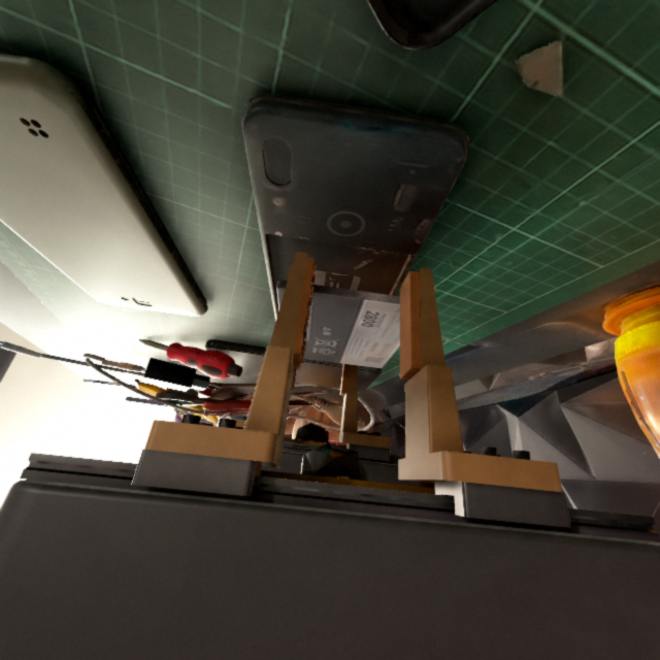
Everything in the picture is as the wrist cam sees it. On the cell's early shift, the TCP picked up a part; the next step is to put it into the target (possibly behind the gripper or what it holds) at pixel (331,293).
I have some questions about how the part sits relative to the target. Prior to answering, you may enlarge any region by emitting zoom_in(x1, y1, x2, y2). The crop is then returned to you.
zoom_in(230, 170, 540, 480)
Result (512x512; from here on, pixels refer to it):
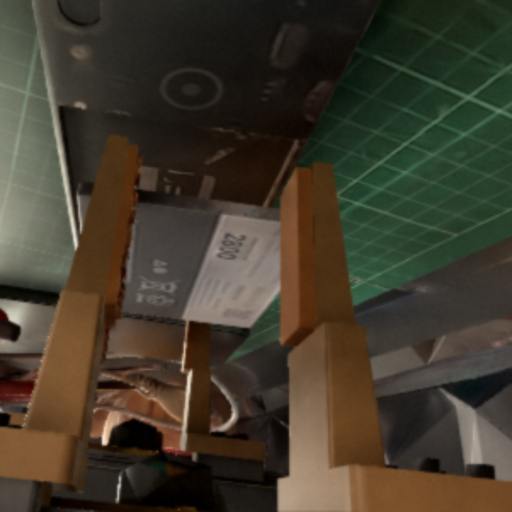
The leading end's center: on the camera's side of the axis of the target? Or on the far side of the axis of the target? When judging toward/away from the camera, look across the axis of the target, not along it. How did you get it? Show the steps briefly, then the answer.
Leading end at [184, 265], target at [166, 204]
Gap along the axis ≈ 22.8 mm
Pushed straight in, it lands at [191, 199]
Its miss has a component of 7.2 px towards the camera
Scale that way ≈ 1.65 px/mm
Offset = 7.2 / 1.65 = 4.4 mm
=> camera's side
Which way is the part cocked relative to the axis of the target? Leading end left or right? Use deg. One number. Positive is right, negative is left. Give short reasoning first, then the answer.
Leading end at [184, 265]
10 mm back along its center line: [181, 297]
If it were straight, that would be at [181, 297]
The difference has a component of 0.4 px right
At about 3.47 px/mm, that's 0.4 / 3.47 = 0.1 mm
Its tail end leans asin(0.1 / 10) = 1° that way, so its leading end points left
=> -1
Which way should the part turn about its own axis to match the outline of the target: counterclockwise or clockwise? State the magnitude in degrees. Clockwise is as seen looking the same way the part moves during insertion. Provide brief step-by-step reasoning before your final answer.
Across its leading end, its midline runs from [85, 252] to [282, 279]
Matched to the target, that would run from [85, 252] to [282, 278]
So it's rolled about 1° clockwise
=> counterclockwise, 1°
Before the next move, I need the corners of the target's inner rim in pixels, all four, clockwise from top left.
[56, 104], [301, 139], [237, 268], [79, 246]
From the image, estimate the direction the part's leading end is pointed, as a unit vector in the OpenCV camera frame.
[0.10, -0.90, 0.42]
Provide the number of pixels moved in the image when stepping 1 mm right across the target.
3.1
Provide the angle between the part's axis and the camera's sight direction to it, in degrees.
65°
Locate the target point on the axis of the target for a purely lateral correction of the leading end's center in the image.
[158, 268]
